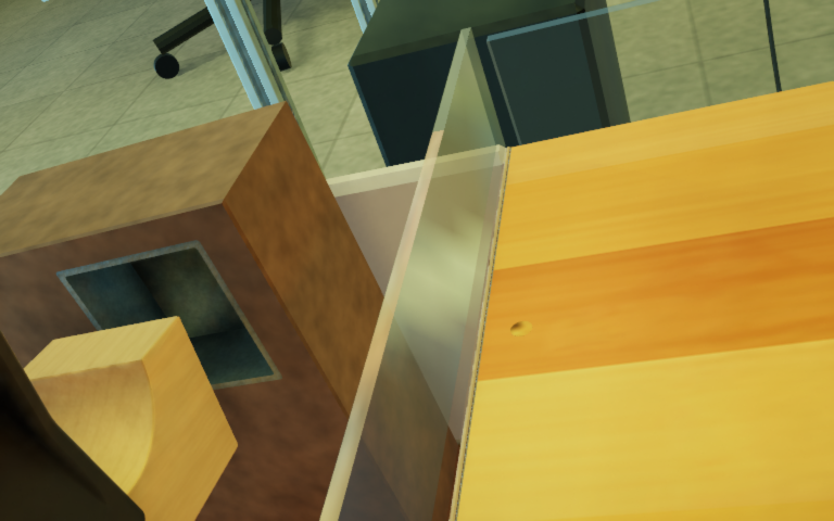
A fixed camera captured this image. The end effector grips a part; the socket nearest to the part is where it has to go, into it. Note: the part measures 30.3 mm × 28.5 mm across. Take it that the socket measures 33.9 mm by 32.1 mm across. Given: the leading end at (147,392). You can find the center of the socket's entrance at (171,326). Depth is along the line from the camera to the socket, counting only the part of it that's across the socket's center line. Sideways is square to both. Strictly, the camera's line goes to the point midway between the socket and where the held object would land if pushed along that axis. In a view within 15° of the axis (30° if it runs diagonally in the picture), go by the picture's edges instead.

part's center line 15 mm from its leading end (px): (109,440)
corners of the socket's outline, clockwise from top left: (64,276), (196,247), (274,374), (150,394)
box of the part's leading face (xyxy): [52, 314, 239, 462]
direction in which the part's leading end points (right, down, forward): [0.19, -0.45, 0.88]
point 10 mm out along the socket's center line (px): (151,360)

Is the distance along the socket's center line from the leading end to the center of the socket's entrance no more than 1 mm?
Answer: no
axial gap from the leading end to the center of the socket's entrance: 14.6 mm
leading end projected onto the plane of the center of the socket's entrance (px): (176,342)
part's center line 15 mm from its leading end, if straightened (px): (113,451)
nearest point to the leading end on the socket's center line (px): (141,376)

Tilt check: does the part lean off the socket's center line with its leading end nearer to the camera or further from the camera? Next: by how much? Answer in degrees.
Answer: further, 9 degrees

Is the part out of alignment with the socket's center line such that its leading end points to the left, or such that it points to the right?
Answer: right

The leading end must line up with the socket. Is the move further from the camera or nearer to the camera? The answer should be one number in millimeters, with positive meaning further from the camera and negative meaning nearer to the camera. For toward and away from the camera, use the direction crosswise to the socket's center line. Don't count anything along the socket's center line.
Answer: -3.5

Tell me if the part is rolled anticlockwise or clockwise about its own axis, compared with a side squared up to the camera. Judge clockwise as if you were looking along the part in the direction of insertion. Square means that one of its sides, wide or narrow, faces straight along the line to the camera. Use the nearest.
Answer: clockwise

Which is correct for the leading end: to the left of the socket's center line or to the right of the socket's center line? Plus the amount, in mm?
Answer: right, 2.5 mm

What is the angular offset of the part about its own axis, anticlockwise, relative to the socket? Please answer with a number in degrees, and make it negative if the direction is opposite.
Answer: -2

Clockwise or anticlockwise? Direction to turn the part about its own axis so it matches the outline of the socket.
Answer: anticlockwise
